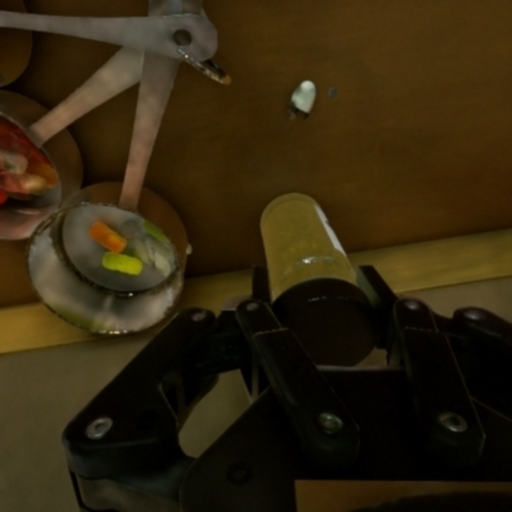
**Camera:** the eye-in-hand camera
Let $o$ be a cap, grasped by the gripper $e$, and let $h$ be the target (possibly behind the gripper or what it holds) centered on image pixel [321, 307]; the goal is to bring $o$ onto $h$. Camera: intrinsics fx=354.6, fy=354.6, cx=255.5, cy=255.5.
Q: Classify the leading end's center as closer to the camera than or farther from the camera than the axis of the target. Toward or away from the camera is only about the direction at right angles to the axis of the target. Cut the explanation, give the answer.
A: Closer
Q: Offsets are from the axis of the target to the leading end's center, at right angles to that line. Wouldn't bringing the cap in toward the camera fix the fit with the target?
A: No
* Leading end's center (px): [318, 319]
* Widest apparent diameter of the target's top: 84 px
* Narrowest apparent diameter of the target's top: 61 px
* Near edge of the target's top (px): [310, 276]
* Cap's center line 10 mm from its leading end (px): [323, 336]
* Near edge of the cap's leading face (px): [305, 280]
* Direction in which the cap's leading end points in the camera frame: [-0.04, -0.55, 0.83]
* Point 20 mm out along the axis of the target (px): [332, 340]
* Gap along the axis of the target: 13 mm
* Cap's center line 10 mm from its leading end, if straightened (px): [324, 336]
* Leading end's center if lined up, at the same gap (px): [328, 328]
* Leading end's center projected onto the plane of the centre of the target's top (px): [311, 298]
